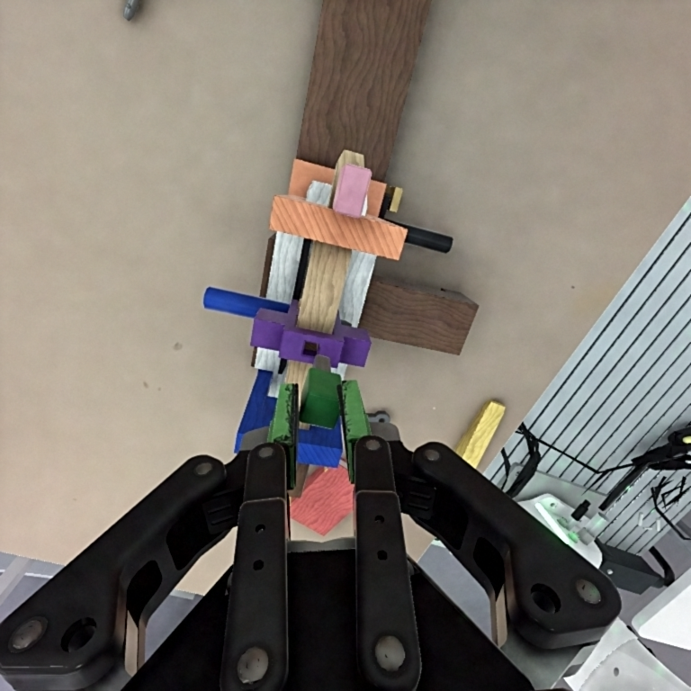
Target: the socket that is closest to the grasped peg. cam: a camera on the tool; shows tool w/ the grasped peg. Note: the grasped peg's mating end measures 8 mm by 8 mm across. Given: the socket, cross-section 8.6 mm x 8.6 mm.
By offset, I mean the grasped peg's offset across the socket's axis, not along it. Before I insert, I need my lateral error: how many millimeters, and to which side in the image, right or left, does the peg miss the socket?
5.8 mm, right
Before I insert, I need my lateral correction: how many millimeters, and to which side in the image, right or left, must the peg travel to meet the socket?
5.8 mm, left
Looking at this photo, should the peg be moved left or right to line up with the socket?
It should be moved left.
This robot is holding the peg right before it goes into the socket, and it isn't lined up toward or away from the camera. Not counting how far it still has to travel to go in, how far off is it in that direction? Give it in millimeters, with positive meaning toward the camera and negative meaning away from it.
+1.8 mm
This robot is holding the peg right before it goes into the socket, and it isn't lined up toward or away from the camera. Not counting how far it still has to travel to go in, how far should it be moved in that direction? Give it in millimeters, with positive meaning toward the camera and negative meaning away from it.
-1.8 mm
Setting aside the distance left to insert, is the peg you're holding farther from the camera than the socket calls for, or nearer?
Nearer
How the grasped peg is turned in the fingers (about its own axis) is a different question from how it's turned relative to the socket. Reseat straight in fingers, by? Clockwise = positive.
-17°
